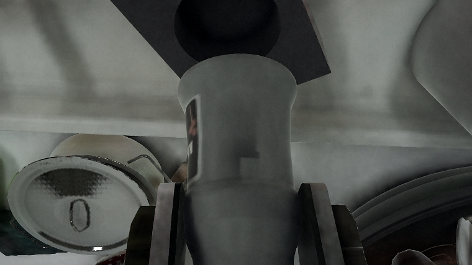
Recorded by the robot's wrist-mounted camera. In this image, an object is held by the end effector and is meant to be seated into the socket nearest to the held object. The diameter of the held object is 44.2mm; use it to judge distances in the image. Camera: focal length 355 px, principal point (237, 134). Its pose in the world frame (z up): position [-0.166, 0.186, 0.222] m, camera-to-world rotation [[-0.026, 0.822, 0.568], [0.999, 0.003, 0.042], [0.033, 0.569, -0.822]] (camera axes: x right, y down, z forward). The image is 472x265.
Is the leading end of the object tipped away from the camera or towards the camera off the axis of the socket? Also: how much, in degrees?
Towards, 10°
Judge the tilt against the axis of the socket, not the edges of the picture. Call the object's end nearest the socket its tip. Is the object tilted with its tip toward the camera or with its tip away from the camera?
It's tilted 10° with its tip toward the camera.
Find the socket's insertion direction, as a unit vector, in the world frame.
[-0.32, -0.01, -0.95]
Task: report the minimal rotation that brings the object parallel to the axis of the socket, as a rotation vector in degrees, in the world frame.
[0, -10, 0]
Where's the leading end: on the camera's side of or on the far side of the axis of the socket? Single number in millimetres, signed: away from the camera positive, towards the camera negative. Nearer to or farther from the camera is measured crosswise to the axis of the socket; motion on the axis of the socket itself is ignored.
2
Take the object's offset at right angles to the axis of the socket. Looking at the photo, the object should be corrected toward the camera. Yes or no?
Yes
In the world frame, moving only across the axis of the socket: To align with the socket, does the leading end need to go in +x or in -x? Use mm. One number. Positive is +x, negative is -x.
-2
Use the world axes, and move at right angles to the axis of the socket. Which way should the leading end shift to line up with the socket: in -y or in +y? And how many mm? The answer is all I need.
-y, 3 mm
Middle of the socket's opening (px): (227, 29)
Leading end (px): (237, 90)
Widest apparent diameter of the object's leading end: 118 px
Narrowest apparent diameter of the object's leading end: 68 px
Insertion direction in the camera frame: [-0.03, -0.80, 0.60]
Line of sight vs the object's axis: 56°
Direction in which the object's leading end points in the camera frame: [-0.03, -0.89, 0.46]
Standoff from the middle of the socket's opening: 34 mm
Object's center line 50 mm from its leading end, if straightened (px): (242, 215)
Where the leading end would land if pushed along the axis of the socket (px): (234, 33)
